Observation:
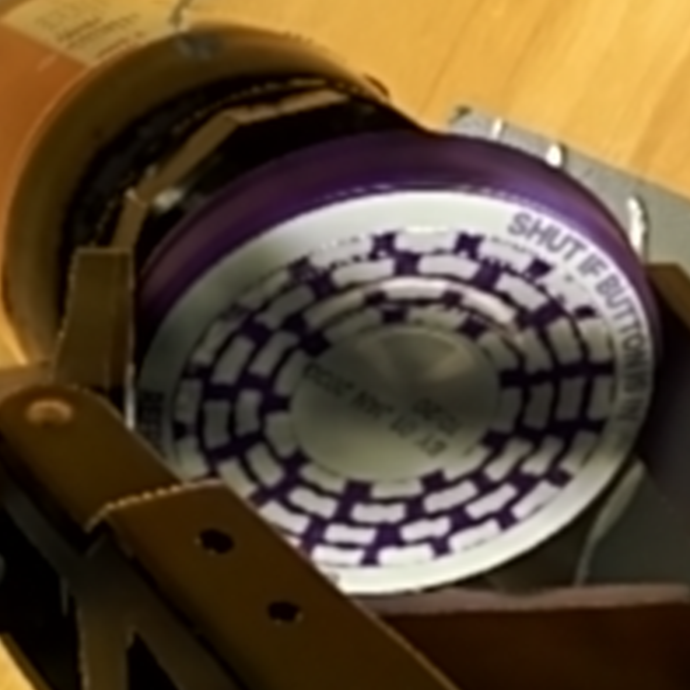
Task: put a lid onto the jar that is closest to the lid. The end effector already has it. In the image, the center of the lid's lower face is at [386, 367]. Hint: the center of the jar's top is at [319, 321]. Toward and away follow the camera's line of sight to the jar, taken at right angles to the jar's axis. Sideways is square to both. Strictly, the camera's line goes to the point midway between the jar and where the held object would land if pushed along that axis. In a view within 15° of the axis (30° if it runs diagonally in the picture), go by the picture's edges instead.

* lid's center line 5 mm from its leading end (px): [392, 393]
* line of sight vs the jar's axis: 33 deg
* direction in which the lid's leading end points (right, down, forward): [-0.01, -0.55, 0.83]
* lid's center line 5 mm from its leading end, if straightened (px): [406, 381]
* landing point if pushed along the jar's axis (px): [318, 319]

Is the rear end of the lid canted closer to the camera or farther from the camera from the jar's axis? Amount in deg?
4 deg closer

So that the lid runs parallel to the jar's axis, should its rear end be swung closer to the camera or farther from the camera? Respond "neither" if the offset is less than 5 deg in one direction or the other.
neither

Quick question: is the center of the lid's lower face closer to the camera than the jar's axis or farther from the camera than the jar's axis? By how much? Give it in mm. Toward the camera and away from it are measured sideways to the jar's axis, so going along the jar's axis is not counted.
0.3 mm closer

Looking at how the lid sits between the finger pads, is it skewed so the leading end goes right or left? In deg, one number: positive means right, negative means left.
0

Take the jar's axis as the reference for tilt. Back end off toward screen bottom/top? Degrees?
Toward screen bottom, 26°

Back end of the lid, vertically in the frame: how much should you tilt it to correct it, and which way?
26°, up
